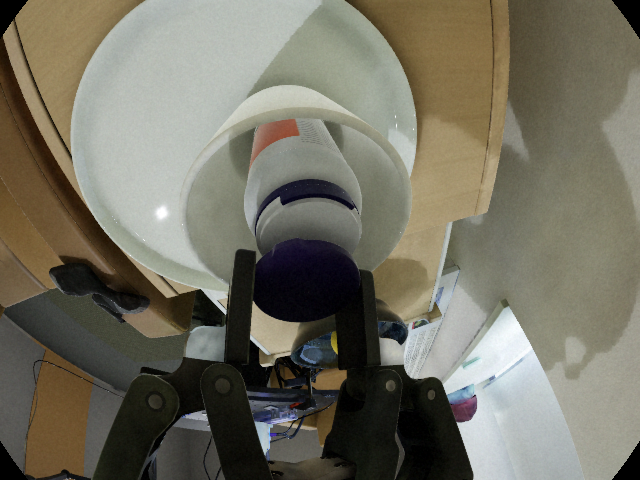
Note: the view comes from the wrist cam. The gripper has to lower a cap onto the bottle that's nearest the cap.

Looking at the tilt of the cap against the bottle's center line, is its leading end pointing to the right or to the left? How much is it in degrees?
Left, 1 degree
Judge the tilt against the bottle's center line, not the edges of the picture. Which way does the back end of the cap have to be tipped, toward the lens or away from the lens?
Away from the lens
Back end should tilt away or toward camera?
away
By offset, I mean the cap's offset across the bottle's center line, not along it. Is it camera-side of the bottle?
No.
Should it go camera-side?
Yes.
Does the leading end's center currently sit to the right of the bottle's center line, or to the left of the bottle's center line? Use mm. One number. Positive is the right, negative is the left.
-4.5
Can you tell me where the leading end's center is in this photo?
(304, 281)
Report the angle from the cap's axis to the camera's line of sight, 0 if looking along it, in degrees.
47 degrees
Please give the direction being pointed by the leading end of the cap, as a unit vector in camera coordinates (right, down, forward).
[-0.16, -0.61, 0.78]
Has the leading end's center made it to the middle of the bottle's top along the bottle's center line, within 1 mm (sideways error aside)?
No
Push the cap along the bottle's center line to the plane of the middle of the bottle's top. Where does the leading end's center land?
(302, 264)
